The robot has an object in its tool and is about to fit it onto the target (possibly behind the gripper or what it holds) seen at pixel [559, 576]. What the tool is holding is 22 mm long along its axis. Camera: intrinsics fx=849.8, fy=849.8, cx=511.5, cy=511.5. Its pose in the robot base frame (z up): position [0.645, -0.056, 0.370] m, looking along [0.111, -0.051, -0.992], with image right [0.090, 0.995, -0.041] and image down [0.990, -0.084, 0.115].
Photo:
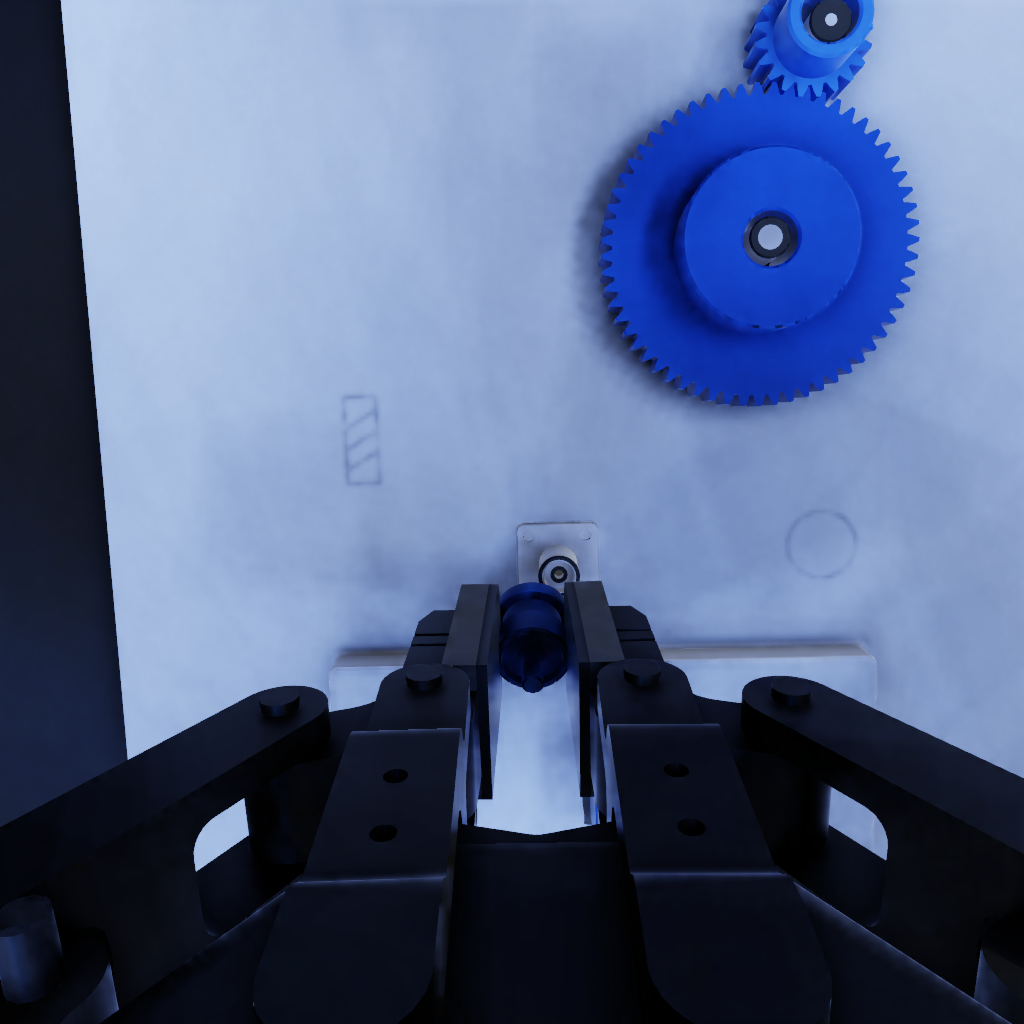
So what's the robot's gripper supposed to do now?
Tilt the object's back end 20° up in the image, pivoting on its leading end. Move the object 5.4 mm right and 6.2 mm up in the image. Then push it straight on.
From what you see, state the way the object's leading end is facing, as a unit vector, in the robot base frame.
[-0.35, 0.01, -0.94]
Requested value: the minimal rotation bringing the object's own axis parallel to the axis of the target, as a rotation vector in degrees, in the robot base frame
[-1, -20, 0]
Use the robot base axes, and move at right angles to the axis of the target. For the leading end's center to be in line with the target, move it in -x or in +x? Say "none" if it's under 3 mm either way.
-x
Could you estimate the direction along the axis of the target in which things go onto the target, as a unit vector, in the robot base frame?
[0.00, 0.00, -1.00]
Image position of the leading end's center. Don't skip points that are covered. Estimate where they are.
(532, 612)
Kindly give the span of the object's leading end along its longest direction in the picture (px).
75 px
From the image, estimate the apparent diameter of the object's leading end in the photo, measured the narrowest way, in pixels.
62 px
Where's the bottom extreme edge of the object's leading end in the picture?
(531, 643)
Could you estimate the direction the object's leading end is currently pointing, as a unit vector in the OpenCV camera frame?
[0.02, -0.45, 0.89]
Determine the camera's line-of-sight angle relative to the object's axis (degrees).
34°
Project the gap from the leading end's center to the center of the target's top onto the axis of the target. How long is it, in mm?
Unclear from nearly end-on: about 0 to 15 mm. A side view would settle it.
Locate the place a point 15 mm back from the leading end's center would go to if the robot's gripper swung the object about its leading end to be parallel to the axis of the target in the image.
(530, 632)
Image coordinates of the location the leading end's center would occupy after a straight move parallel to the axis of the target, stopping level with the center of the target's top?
(532, 606)
